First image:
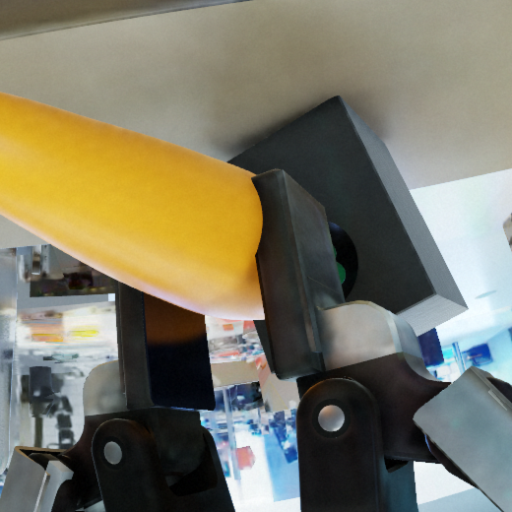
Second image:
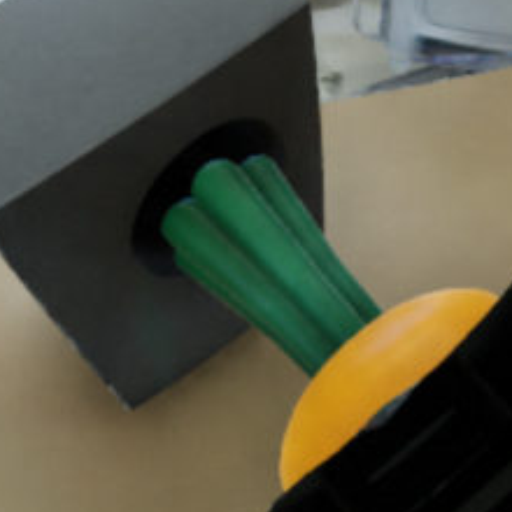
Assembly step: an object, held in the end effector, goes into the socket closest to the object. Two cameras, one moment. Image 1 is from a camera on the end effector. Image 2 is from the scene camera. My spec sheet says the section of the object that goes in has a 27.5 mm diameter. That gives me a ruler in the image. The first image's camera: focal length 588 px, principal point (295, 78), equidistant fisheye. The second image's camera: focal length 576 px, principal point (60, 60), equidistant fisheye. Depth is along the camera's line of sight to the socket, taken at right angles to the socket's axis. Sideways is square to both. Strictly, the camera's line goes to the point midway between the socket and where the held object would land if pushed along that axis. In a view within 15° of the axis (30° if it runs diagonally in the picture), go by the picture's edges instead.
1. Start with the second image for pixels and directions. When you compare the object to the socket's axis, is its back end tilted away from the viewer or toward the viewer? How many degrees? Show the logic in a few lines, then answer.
If it were straight, the object would be seen about 57° from end-on
It's seen about 50° from end-on
Its back end leans 57 - 50 = 7° toward the viewer, so its leading end points away from the viewer
Final answer: toward, 7 deg
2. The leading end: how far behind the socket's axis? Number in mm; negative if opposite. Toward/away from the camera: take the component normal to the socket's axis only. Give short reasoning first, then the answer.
The second image: leading end at (218, 207), socket at (214, 203)
The first image: leading end at (312, 273), socket at (310, 267)
Let g be the gap along the axis, d the offset away from the second image's camera, and s the offset downward in the second image
s ≈ 0.0 mm
In the second image it looks 0.8 mm out along the axis: 0.83 g + 0.55 d = 0.8
In the first image it looks -1.2 mm out along the axis: 0.46 g + 0.81 d - 0.37 s = -1.2
Solving: g = 3.1 mm, d = -3.3 mm
Final answer: -3.3
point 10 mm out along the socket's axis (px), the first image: (295, 261)
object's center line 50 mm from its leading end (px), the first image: (237, 247)
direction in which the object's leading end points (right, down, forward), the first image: [0.34, 0.41, 0.85]
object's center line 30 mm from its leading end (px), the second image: (349, 349)
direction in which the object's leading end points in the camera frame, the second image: [-0.31, -0.36, 0.88]
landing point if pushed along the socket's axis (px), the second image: (205, 195)
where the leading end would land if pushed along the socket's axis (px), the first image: (317, 275)
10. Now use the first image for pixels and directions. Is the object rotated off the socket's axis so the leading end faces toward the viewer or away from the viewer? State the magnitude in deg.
away, 8 deg
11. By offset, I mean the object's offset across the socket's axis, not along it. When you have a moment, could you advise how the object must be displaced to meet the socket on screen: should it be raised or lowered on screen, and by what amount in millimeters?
Raised, 1.4 mm
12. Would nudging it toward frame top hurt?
No
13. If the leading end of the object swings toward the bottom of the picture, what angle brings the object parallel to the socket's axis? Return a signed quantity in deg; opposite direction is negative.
0
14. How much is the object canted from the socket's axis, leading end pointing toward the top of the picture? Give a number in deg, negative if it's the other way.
0
